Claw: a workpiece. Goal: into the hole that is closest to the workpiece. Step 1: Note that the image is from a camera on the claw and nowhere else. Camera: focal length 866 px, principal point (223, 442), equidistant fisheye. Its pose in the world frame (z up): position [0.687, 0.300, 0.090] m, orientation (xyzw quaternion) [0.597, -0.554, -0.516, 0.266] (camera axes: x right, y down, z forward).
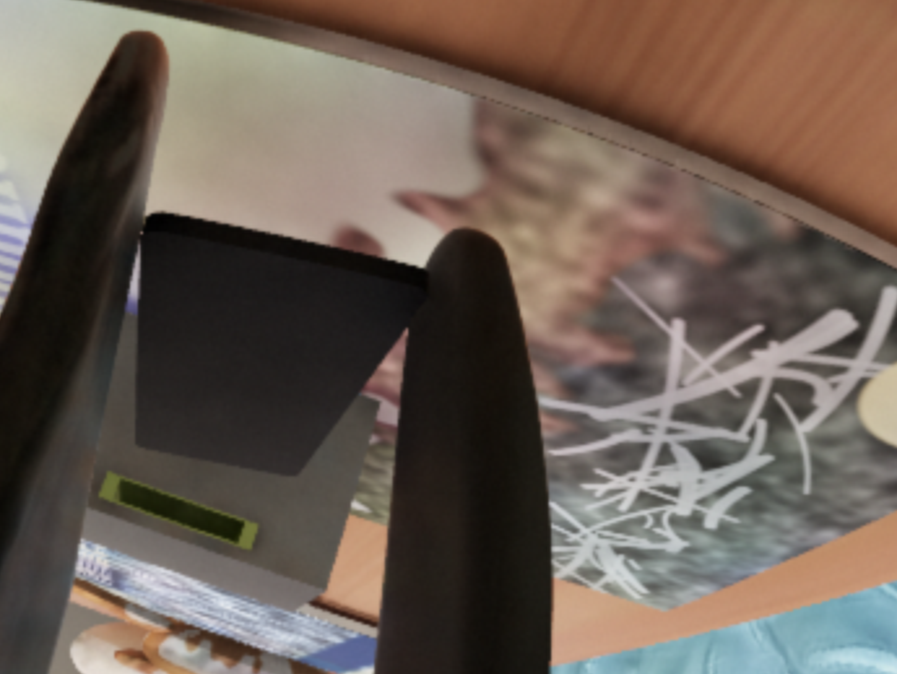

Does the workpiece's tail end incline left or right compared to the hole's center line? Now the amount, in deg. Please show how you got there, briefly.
Leading end at (217, 457)
50 mm back along its center line: (263, 327)
If it were straight, that would be at (270, 316)
The difference has a component of 7.1 px left
At about 9.61 px/mm, that's 7.1 / 9.61 = 0.7 mm
Its tail end leans asin(0.7 / 50) = 1° that way, so its leading end points right
Final answer: Left, 1 degree
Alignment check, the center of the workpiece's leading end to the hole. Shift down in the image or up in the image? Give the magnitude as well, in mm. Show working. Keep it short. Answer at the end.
Leading end at (217, 457), hole at (178, 510)
Gap along the axis ≈ 53.2 mm
Pushed straight in, it lands at (191, 528)
Its miss has a component of 16.9 px down in the image
Scale that way ≈ 4.51 px/mm
Offset = 16.9 / 4.51 = 3.7 mm
Final answer: Up, 3.7 mm
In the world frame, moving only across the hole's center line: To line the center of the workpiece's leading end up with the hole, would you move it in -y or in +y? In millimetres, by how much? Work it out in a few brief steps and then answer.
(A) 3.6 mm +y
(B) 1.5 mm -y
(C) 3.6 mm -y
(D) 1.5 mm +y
Move right ≈ -2.7 mm, along [-0.26, -0.91, -0.32]
Move down in the image ≈ -3.8 mm, along [-0.09, -0.31, 0.95]
y: -2.7 × -0.91 + -3.8 × -0.31 = 3.6 mm
Final answer: A
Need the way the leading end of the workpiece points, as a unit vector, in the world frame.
[-0.96, 0.27, -0.03]
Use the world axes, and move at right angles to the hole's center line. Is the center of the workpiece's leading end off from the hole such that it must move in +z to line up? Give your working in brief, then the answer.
Move right ≈ -2.7 mm, along [-0.26, -0.91, -0.32]
Move down in the image ≈ -3.8 mm, along [-0.09, -0.31, 0.95]
z: -2.7 × -0.32 + -3.8 × 0.95 = -2.7 mm
Final answer: No
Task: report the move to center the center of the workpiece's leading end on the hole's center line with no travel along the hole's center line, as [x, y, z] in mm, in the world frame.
[1.0, 3.6, -2.7]
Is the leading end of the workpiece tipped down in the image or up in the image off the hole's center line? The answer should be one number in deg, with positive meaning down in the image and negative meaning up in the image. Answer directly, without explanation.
-1
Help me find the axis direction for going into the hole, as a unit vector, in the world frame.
[-0.96, 0.27, 0.00]
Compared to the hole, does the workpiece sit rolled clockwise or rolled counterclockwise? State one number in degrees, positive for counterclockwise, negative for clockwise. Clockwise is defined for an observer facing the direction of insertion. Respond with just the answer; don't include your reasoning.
9
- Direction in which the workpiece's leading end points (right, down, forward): [-0.10, 0.28, 0.95]
